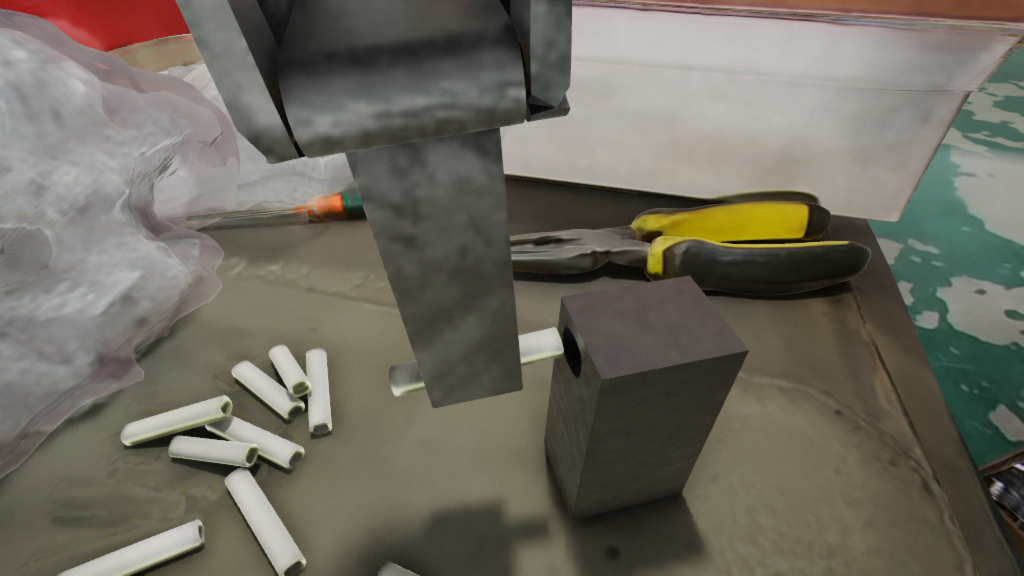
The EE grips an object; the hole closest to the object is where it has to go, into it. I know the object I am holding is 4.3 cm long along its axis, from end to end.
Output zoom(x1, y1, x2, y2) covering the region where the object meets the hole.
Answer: zoom(490, 250, 650, 410)
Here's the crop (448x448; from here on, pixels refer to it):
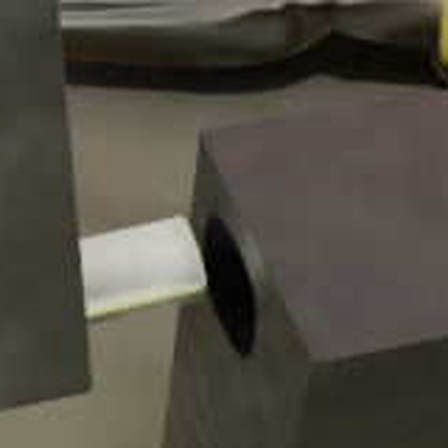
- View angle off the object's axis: 82°
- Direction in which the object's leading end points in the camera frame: [0.97, -0.22, 0.07]
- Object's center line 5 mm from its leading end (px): (141, 269)
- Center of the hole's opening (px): (228, 285)
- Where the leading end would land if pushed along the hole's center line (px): (231, 249)

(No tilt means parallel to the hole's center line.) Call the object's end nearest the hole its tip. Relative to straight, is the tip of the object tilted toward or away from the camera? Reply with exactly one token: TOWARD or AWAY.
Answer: TOWARD

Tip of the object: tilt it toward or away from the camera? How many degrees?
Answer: Away, 9°
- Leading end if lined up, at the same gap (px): (193, 291)
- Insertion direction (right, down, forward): [0.97, -0.15, 0.21]
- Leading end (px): (196, 256)

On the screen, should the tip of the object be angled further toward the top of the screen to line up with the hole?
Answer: No

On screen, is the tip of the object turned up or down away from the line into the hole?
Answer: up

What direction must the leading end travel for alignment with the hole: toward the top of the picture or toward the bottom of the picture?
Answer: Down

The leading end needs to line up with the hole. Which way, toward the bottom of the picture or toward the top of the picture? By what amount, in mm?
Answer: Down, 3.1 mm
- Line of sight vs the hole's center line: 73°
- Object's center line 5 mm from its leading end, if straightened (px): (142, 265)
